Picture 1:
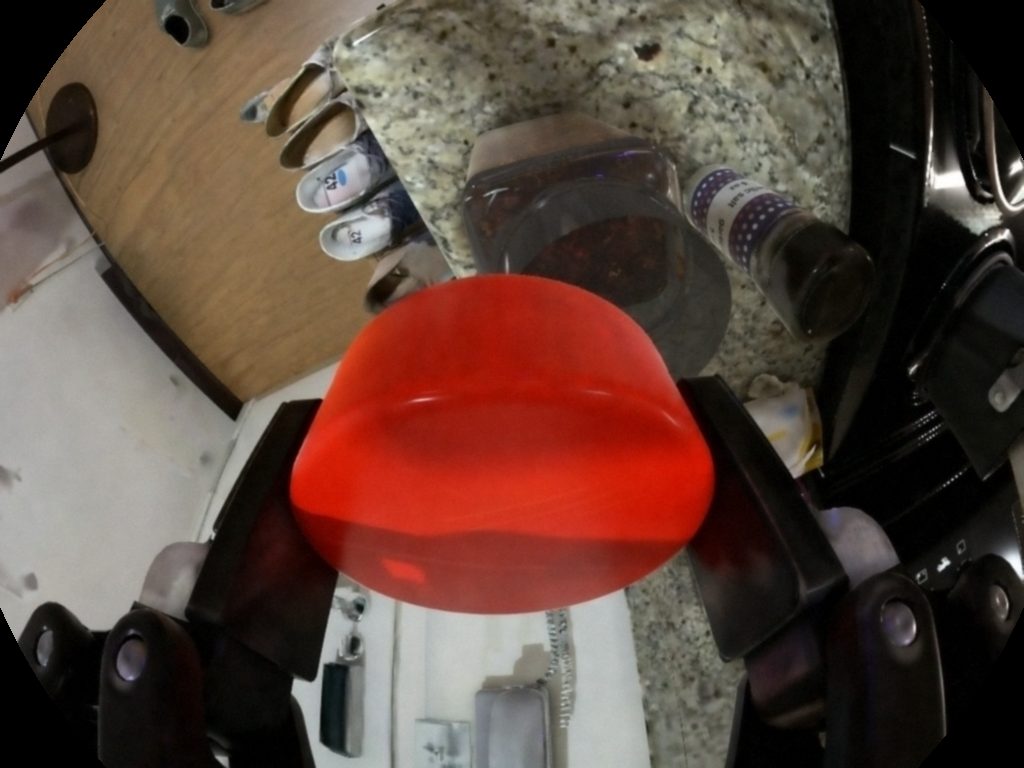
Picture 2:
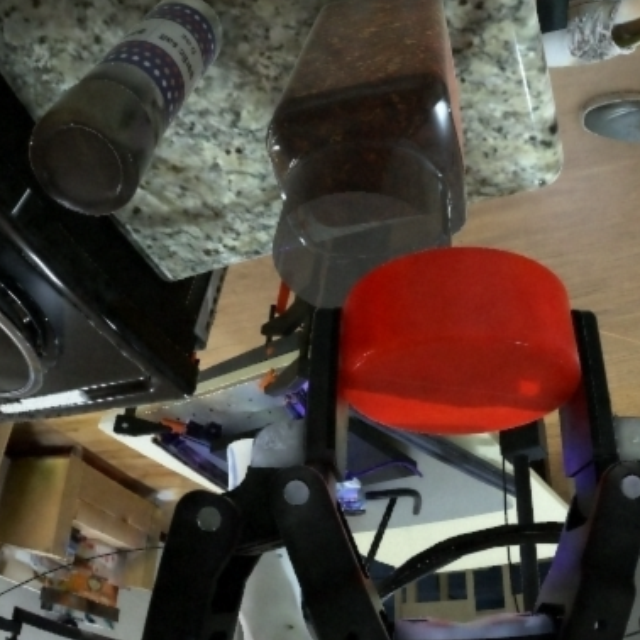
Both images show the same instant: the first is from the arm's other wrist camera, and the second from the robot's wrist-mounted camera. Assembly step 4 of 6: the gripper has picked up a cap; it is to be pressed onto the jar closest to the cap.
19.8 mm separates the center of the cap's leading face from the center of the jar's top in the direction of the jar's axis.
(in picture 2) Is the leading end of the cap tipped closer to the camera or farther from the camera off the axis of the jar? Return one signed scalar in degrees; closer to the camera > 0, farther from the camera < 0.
5.8
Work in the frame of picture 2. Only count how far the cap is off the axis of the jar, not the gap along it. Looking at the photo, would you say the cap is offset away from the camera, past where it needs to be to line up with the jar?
No
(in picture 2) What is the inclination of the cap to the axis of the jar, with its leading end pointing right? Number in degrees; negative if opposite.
-0.2
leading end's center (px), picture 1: (502, 433)
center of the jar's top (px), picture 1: (622, 335)
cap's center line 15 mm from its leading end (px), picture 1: (505, 510)
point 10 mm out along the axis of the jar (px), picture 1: (636, 368)
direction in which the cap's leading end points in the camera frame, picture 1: [-0.04, -0.62, 0.78]
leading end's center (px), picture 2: (456, 314)
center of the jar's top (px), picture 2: (361, 263)
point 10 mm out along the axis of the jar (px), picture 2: (358, 290)
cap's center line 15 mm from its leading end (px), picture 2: (459, 368)
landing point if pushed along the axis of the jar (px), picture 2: (453, 256)
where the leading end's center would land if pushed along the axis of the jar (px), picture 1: (498, 355)
